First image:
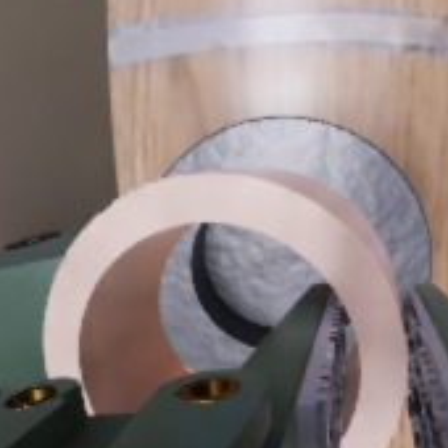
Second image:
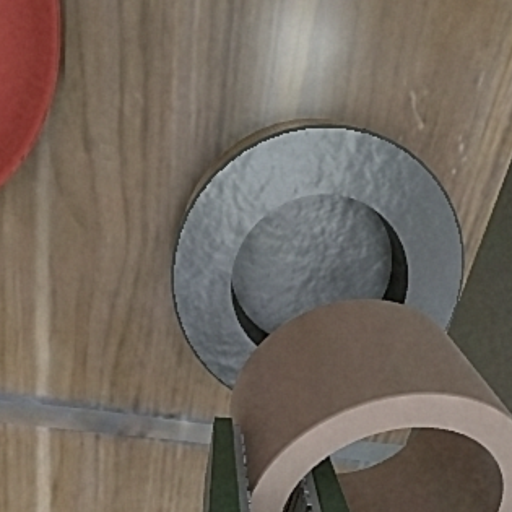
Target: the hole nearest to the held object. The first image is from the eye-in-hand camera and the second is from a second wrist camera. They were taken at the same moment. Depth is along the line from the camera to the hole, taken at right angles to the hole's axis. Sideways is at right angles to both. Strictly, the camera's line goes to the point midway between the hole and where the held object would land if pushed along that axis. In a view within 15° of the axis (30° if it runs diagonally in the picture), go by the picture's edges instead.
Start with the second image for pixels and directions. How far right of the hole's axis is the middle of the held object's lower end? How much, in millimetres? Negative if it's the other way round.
-7.5

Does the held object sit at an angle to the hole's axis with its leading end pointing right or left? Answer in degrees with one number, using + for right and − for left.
-1

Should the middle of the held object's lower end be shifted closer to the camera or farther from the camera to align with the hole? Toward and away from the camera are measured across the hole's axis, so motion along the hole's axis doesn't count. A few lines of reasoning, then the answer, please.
The second image: leading end at [347, 406], hole at [320, 288]
The first image: leading end at [257, 306], hole at [281, 268]
Let g be the gap along the axis, d the offset away from the second image's camera, and s the offset to the right in the second image
s ≈ -7.5 mm
In the second image it looks 39.2 mm out along the axis: 0.35 g + 0.94 d + 0.04 s = 39.2
In the first image it looks 12.3 mm out along the axis: 0.28 g - 0.59 d + 0.76 s = 12.3
Solving: g = 85.6 mm, d = 10.1 mm
=> Closer

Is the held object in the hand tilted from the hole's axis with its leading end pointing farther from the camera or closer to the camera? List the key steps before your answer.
If it were straight, the held object would be seen about 33° from end-on
It's seen about 39° from end-on
Its rear end leans 39 - 33 = 6° farther from the camera, so its leading end points closer to the camera
=> Closer
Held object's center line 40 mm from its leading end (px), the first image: [222, 356]
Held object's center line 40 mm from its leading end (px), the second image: [381, 491]
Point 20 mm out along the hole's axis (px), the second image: [327, 303]
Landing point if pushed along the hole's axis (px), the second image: [313, 313]
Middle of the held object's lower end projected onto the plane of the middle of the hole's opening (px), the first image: [281, 240]
